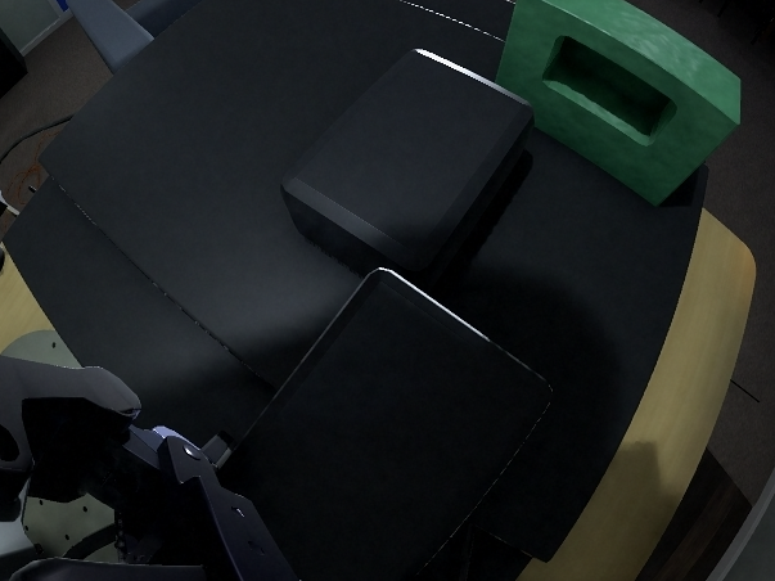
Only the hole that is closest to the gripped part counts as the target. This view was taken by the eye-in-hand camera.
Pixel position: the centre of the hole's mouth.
(607, 91)
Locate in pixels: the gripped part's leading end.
(463, 330)
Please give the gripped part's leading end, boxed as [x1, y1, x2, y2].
[381, 259, 559, 386]
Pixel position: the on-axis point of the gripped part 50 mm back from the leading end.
(367, 460)
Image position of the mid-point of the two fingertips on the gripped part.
(308, 516)
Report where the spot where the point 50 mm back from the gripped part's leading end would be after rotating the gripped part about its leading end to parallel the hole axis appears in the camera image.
(368, 464)
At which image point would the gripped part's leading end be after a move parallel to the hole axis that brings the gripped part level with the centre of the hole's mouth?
(603, 87)
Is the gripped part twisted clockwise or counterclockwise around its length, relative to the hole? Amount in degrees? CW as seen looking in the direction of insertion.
clockwise, 1°
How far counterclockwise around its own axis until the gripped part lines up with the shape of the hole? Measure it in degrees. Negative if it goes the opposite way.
1
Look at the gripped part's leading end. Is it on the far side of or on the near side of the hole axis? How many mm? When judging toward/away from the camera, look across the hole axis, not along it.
near side, 1 mm
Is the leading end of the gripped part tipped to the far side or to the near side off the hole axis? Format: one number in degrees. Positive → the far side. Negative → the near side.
-5
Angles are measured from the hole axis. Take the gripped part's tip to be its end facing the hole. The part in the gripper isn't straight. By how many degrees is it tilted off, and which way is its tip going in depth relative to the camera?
5°, tip toward the camera
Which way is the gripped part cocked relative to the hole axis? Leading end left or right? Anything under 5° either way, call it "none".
none
